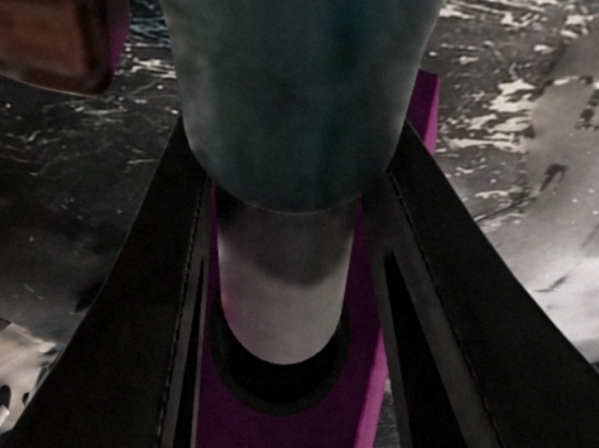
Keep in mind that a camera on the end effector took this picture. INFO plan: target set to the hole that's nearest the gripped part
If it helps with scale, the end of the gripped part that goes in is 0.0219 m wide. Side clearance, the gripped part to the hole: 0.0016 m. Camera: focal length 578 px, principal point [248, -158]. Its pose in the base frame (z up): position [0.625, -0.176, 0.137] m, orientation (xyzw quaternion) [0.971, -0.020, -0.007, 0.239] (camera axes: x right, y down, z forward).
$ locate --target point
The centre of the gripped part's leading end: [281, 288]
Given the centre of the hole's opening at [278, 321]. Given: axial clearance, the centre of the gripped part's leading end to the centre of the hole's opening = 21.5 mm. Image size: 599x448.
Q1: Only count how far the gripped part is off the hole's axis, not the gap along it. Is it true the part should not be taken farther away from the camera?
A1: No
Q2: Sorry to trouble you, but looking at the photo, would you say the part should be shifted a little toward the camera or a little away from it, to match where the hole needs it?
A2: away
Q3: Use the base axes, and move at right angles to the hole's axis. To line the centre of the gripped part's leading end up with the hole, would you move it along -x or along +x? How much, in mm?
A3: -x, 2.3 mm
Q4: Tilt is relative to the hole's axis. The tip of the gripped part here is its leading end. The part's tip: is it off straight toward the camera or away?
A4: Away, by 3.0°.
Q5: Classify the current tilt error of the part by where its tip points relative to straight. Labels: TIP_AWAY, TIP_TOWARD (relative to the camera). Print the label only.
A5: TIP_AWAY
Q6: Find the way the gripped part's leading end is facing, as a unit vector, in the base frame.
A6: [-0.03, -1.00, -0.04]
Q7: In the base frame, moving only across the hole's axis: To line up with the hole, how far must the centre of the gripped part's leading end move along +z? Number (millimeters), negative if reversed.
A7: -3.9
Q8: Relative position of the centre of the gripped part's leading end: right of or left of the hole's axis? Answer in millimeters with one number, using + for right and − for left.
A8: 1.6
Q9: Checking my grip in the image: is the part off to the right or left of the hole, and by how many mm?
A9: Right, 1.6 mm
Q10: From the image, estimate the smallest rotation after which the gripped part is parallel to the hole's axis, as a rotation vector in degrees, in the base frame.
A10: [-2, 0, 6]
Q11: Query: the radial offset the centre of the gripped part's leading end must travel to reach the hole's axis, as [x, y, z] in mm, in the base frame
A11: [-2.3, -0.2, -3.9]
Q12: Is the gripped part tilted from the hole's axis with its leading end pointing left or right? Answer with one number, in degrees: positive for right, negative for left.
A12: -5.5
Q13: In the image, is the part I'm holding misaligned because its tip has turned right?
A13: No
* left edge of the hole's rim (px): [218, 336]
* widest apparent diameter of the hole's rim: 147 px
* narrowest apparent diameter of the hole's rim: 122 px
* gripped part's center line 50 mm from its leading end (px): [288, 113]
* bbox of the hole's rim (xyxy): [218, 254, 340, 402]
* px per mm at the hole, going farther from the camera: 5.8
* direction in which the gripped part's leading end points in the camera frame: [0.01, 0.87, 0.50]
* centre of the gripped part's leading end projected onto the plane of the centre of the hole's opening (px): [290, 344]
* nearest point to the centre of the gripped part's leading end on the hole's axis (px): [268, 264]
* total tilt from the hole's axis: 6.3°
